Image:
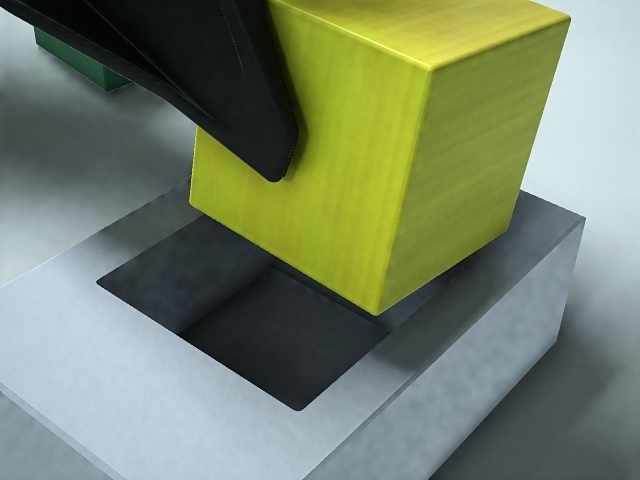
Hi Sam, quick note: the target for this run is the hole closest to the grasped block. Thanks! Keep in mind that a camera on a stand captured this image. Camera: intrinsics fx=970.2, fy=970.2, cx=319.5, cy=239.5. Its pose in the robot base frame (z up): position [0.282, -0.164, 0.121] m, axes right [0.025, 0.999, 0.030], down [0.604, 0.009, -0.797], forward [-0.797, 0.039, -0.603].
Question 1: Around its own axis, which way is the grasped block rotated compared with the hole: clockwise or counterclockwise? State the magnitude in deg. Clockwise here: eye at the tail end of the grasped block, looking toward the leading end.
Clockwise, 1 deg
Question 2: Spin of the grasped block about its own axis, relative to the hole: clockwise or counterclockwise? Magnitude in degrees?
Clockwise, 1 deg
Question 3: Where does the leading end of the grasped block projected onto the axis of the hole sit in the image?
(283, 247)
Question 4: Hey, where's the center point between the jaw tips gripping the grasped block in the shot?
(396, 122)
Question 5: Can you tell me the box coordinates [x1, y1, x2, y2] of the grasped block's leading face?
[186, 143, 508, 319]
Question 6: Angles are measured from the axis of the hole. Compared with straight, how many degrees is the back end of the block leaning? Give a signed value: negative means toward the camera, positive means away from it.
+5°
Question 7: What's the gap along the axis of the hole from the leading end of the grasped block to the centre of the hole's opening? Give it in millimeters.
7 mm
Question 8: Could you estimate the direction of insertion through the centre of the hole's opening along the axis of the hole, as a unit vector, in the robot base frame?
[0.00, 0.00, -1.00]
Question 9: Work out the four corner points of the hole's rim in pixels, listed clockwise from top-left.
(93, 282), (272, 172), (465, 267), (298, 413)
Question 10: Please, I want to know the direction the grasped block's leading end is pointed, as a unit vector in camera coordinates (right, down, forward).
[-0.15, 0.84, 0.53]
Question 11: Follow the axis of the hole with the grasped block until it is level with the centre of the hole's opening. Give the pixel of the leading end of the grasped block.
(350, 245)
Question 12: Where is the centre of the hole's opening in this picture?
(283, 274)
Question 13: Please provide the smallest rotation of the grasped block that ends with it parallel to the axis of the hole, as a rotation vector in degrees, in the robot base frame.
[7, 5, 0]
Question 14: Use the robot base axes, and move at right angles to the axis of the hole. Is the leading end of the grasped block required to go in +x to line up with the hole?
Yes
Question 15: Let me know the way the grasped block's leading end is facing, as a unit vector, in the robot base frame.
[0.08, -0.13, -0.99]
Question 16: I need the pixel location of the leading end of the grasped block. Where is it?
(352, 218)
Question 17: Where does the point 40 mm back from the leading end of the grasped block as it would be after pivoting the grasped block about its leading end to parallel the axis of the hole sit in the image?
(362, 48)
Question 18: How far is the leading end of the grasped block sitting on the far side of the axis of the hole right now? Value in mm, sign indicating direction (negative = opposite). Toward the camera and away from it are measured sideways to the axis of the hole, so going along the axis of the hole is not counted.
+11
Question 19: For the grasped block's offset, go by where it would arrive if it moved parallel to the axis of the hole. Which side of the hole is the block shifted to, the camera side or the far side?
The far side, 11 mm.
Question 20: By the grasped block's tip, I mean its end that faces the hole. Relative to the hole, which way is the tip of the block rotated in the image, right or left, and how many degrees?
Left, 7 degrees
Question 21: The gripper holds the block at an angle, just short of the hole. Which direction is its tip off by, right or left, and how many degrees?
Left, 7 degrees
